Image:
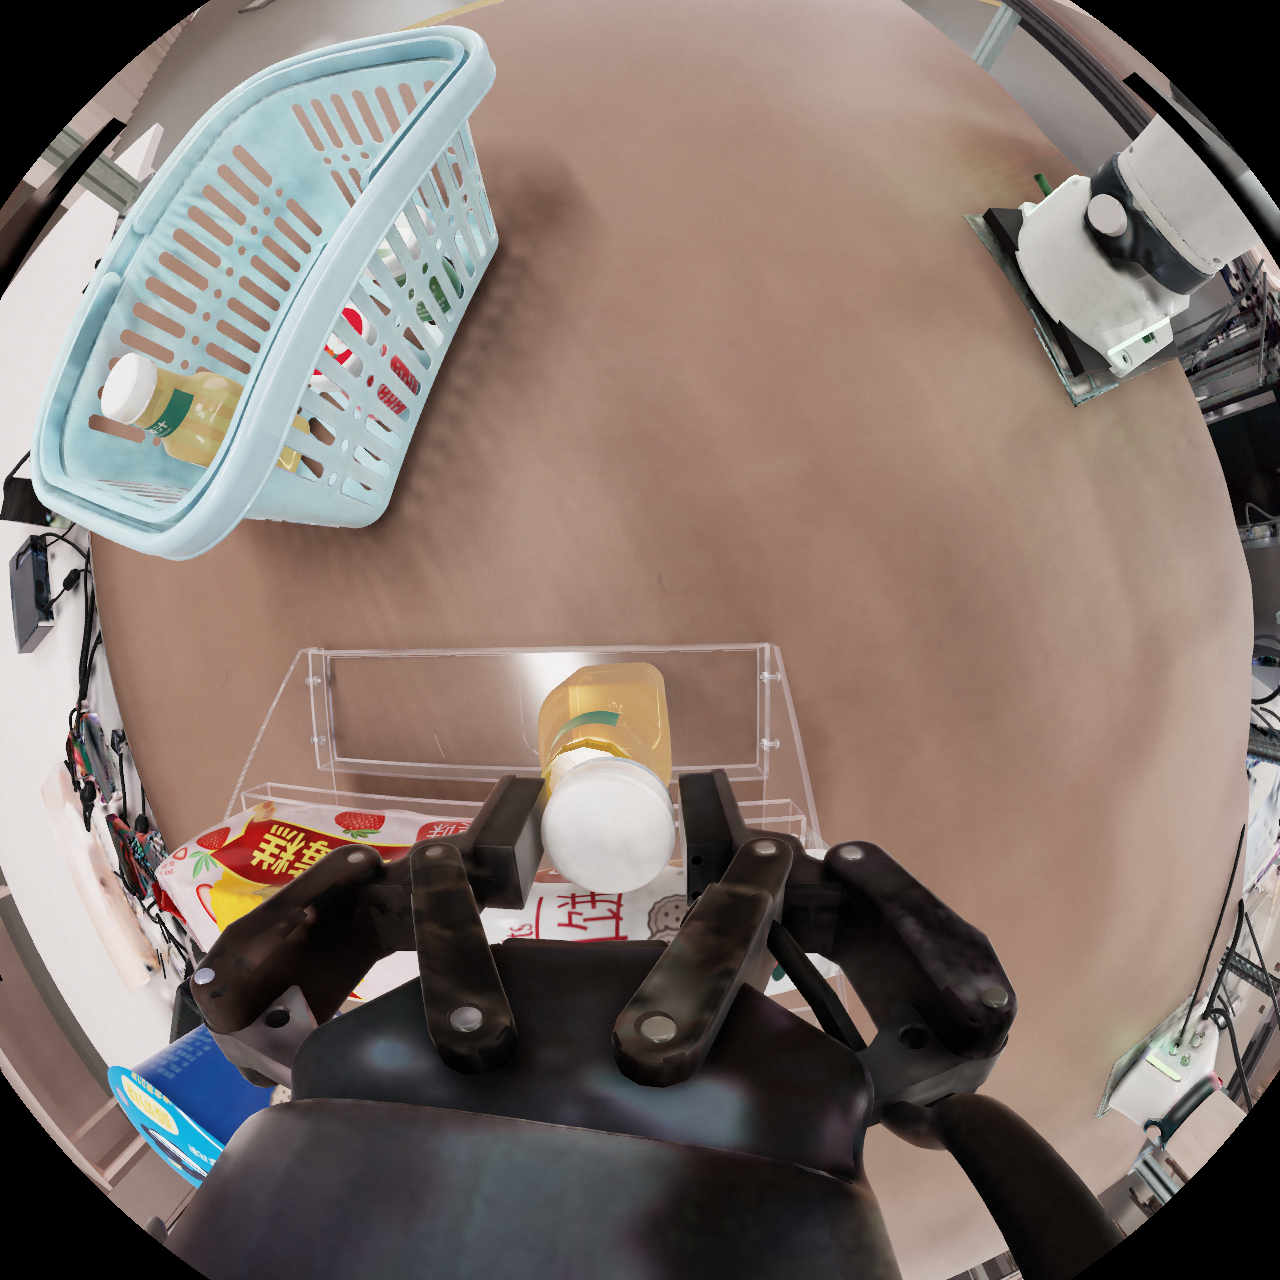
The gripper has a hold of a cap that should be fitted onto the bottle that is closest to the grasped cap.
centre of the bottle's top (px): [587, 796]
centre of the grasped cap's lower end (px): [611, 815]
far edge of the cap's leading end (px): [596, 868]
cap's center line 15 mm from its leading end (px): [607, 835]
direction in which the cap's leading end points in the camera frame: [0.02, -0.05, 1.00]
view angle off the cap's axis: 22°
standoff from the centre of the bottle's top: 8.4 mm
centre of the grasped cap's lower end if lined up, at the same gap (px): [584, 805]
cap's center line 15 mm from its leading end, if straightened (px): [607, 834]
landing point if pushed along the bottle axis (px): [613, 806]

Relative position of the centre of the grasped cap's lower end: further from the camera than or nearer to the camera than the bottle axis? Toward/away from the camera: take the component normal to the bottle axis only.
further

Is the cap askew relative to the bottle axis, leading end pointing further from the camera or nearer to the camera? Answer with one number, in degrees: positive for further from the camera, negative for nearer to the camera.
-1
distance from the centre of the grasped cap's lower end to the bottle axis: 8.9 mm
